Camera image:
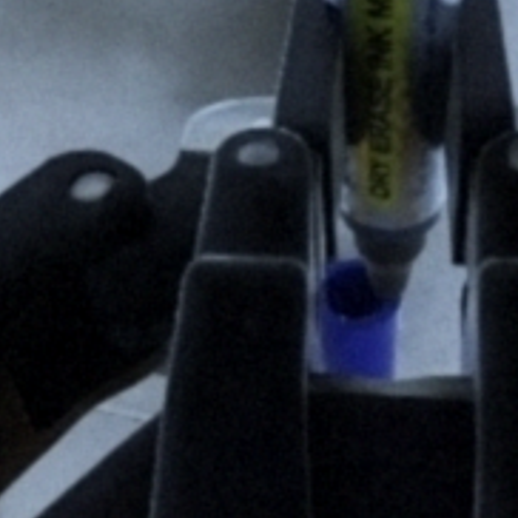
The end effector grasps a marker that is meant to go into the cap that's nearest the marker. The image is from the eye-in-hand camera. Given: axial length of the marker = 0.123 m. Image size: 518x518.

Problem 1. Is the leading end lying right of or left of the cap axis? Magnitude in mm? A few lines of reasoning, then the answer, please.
Leading end at (389, 304), cap at (356, 292)
Gap along the axis ≈ 5.9 mm
Pushed straight in, it lands at (388, 323)
Its miss has a component of 32.4 px right
Scale that way ≈ 5.02 px/mm
Offset = 32.4 / 5.02 = 6.5 mm
Final answer: 6.5 mm right

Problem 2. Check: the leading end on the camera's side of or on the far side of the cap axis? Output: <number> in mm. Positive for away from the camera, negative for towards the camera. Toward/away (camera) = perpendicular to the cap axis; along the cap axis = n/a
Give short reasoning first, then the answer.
Leading end at (389, 304), cap at (356, 292)
Gap along the axis ≈ 5.9 mm
Pushed straight in, it lands at (388, 323)
Its miss has a component of 30.5 px towards the camera
Scale that way ≈ 3.92 px/mm
Offset = 30.5 / 3.92 = 7.8 mm
Final answer: -7.8

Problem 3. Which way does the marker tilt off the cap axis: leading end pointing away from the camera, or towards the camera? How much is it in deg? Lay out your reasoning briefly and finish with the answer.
If it were straight, the marker would be seen about 39° from end-on
It's seen about 35° from end-on
Its back end leans 39 - 35 = 4° towards the camera, so its leading end points away from the camera
Final answer: 4° away

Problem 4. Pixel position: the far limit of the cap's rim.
(356, 267)

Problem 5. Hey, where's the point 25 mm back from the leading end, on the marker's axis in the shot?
(390, 221)

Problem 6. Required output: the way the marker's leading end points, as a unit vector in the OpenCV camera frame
[0.04, 0.57, 0.82]

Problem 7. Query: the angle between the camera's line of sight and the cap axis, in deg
39

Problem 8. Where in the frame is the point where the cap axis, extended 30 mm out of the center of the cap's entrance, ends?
(354, 186)

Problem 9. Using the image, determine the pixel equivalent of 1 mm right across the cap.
5.0

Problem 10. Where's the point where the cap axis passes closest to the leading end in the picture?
(355, 274)

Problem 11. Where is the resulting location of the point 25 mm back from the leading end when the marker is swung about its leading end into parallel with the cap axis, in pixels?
(390, 214)

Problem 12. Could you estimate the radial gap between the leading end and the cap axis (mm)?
10.1
